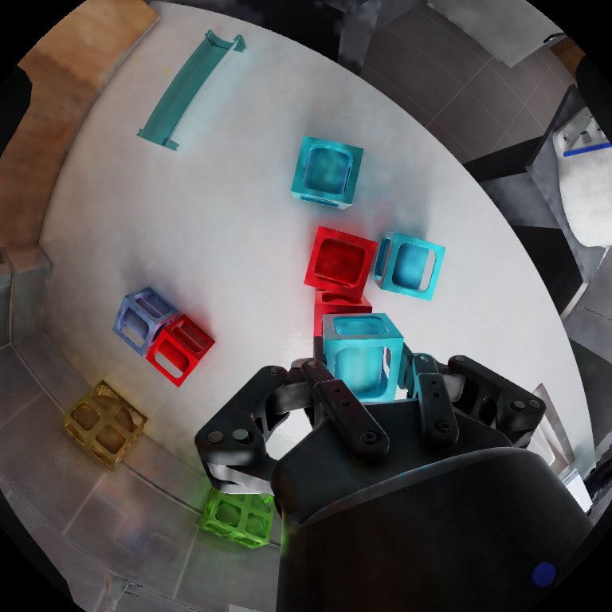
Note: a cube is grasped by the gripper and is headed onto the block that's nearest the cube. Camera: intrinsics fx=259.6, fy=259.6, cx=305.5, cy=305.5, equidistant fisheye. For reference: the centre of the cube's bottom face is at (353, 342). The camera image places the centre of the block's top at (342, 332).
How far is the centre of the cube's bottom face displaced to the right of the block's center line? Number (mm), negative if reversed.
6.2

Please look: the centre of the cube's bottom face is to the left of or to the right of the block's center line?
right

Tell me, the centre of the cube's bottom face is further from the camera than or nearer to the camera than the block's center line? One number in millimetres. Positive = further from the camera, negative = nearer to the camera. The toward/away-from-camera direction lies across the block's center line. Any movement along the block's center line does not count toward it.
2.9

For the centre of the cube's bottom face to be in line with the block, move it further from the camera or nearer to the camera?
nearer

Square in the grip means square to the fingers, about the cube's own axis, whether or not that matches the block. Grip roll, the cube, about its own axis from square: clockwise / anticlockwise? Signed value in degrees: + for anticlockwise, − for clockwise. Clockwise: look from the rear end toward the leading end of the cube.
0.1
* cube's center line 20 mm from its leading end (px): (358, 355)
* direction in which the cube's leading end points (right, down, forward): [0.01, -0.28, 0.96]
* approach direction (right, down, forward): [0.04, -0.28, 0.96]
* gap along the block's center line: 16.9 mm
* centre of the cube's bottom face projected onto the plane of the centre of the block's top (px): (350, 333)
